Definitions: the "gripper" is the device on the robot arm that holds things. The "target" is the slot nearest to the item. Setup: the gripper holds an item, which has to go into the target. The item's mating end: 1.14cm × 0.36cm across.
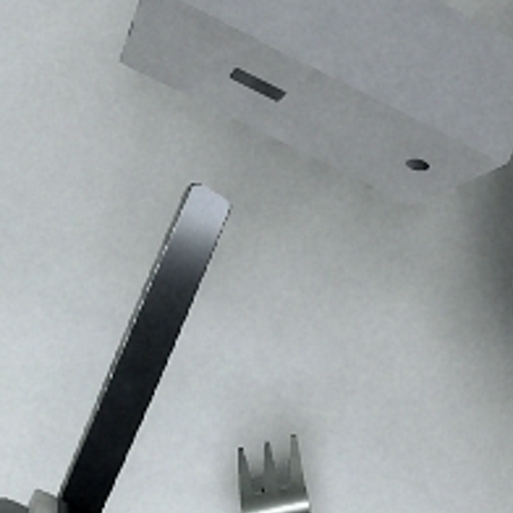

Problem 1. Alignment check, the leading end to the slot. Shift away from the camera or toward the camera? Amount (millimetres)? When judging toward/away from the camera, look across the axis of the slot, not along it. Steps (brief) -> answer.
Leading end at [210, 193], slot at [257, 85]
Gap along the axis ≈ 27.7 mm
Pushed straight in, it lands at [260, 77]
Its miss has a component of 9.0 px toward the camera
Scale that way ≈ 2.41 px/mm
Offset = 9.0 / 2.41 = 3.7 mm
Answer: Away, 3.7 mm
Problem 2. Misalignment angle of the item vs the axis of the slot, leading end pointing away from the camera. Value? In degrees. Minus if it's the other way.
+3
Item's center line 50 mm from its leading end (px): [123, 396]
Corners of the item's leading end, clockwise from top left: [187, 183], [193, 179], [233, 203], [226, 206]
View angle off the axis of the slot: 62°
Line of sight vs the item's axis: 67°
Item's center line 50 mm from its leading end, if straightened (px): [122, 397]
